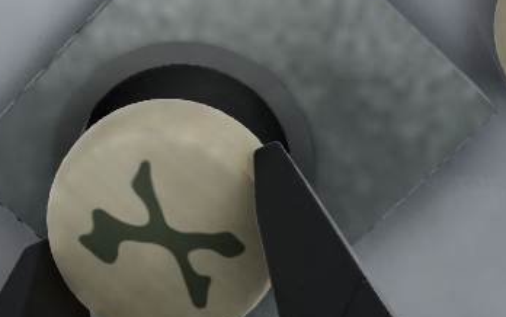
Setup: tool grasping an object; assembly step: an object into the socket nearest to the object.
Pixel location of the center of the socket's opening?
(182, 168)
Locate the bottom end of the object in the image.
(176, 200)
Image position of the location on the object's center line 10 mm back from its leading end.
(163, 228)
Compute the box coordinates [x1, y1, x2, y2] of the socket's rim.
[76, 64, 290, 266]
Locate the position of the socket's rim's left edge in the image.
(77, 146)
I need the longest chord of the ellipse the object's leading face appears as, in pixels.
220
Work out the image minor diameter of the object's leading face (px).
199
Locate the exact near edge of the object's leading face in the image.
(196, 98)
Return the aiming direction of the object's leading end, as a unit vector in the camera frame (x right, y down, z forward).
[0.15, -0.24, 0.96]
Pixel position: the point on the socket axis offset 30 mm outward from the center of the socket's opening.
(167, 244)
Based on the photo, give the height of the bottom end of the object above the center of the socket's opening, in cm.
1.8
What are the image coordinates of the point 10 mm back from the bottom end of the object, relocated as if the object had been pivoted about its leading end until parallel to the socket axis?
(171, 228)
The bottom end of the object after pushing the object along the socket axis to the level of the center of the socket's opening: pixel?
(184, 159)
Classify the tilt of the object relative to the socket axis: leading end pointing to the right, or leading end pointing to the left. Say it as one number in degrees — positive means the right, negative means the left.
6
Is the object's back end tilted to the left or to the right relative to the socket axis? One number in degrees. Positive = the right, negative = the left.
-6
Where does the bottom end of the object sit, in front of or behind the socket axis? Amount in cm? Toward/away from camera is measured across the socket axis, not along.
0.2 cm in front
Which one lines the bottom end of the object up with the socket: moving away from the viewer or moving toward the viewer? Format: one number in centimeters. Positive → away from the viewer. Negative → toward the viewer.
0.2
